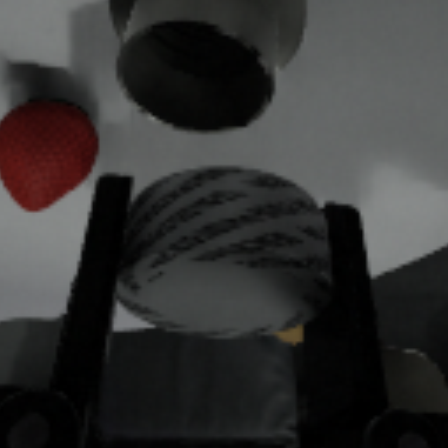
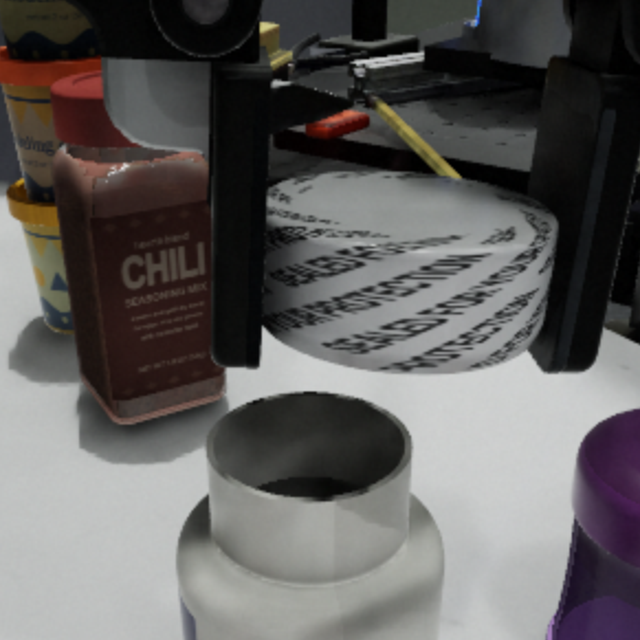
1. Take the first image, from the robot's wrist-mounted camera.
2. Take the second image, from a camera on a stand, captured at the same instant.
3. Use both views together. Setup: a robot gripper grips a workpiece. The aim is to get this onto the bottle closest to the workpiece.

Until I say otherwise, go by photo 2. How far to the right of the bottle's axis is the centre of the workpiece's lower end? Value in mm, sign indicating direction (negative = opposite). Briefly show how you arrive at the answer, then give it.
Leading end at (394, 318), bottle at (308, 441)
Gap along the axis ≈ 26.1 mm
Pushed straight on, it lands at (388, 473)
Its miss has a component of 79.9 px to the right
Scale that way ≈ 6.35 px/mm
Offset = 79.9 / 6.35 = 12.6 mm
Final answer: 12.6

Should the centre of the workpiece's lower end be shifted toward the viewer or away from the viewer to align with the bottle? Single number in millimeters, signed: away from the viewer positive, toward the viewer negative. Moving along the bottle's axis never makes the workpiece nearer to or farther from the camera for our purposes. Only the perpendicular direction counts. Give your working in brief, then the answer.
Photo 2: leading end at (394, 318), bottle at (308, 441)
Photo 1: leading end at (226, 223), bottle at (195, 84)
Let g be the gap along the axis, d the offset away from photo 2's camera, and s the offset to the right in photo 2
s ≈ 12.6 mm
In photo 2 it looks 17.2 mm out along the axis: 0.85 g + 0.53 d - 0.03 s = 17.2
In photo 1 it looks 25.9 mm out along the axis: 0.72 g - 0.68 d + 0.09 s = 25.9
Solving: g = 26.1 mm, d = -8.7 mm
Final answer: 8.7

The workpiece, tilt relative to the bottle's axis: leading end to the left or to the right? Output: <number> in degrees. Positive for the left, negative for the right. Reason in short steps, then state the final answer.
Leading end at (394, 318)
10 mm back along its center line: (401, 249)
If it were straight, that would be at (397, 250)
The difference has a component of 4.2 px to the right
At about 7.47 px/mm, that's 4.2 / 7.47 = 0.6 mm
Its tail end leans asin(0.6 / 10) = 3° that way, so its leading end points to the left
Final answer: 3

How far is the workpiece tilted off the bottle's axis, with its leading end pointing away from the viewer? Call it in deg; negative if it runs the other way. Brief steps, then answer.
If it were straight, the workpiece would be seen about 65° from end-on
It's seen about 69° from end-on
Its tail end leans 69 - 65 = 4° away from the viewer, so its leading end points toward the viewer
Final answer: -4
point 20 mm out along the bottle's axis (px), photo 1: (180, 159)
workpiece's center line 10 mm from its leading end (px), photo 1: (224, 269)
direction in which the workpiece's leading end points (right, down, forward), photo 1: [0.01, -0.78, 0.62]
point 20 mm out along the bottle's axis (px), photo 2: (307, 330)
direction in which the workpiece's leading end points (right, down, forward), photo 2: [-0.04, 0.89, 0.44]
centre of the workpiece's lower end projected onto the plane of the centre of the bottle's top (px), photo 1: (237, 124)
